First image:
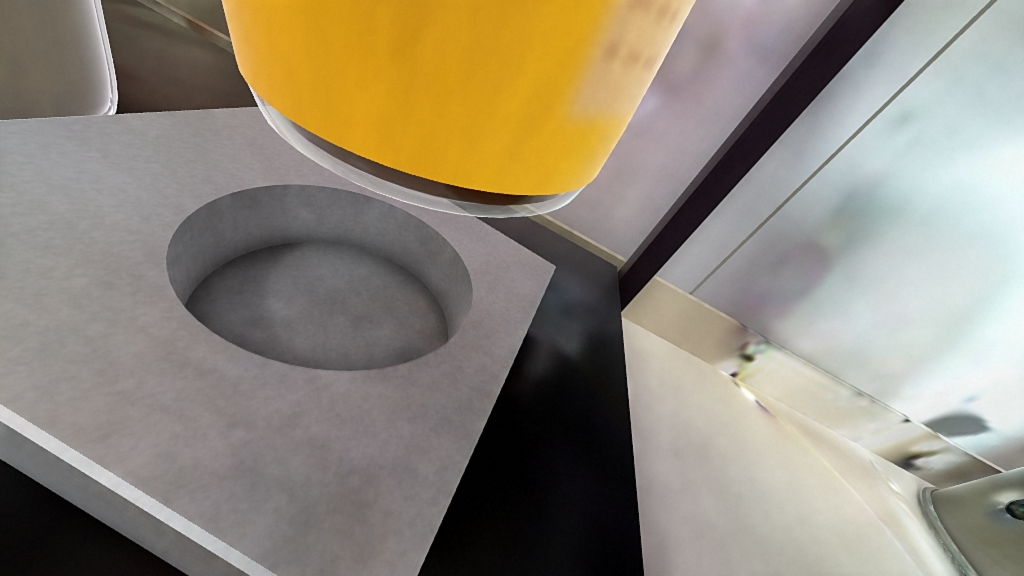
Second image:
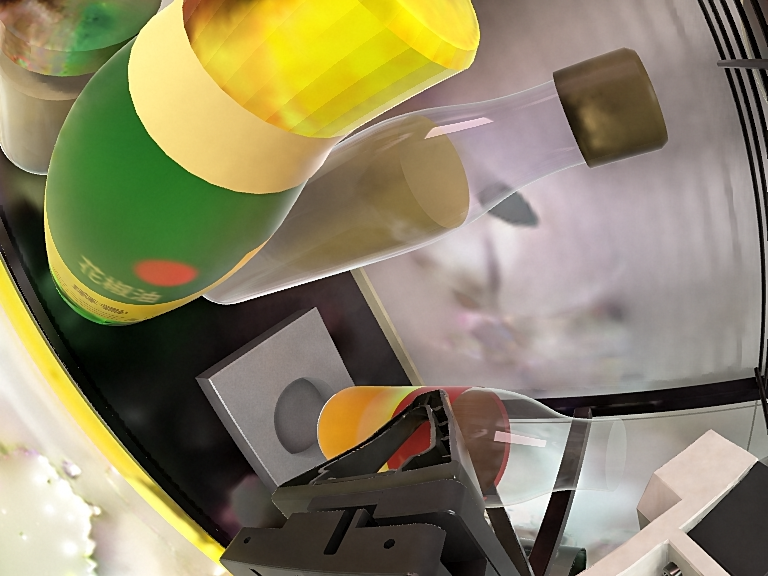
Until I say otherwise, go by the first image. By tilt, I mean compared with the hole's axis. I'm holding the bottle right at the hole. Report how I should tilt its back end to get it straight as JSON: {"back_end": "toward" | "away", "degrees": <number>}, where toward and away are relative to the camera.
{"back_end": "away", "degrees": 4}
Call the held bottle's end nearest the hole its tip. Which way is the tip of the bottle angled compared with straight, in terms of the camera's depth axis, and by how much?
Away from the camera, 4°
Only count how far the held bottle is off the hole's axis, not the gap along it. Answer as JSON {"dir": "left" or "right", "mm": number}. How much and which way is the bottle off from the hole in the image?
{"dir": "right", "mm": 9.5}
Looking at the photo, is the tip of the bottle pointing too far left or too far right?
It's pointing too far right.
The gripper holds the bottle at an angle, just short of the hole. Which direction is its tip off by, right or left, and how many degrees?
Right, 7 degrees
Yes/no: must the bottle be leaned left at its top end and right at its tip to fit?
no
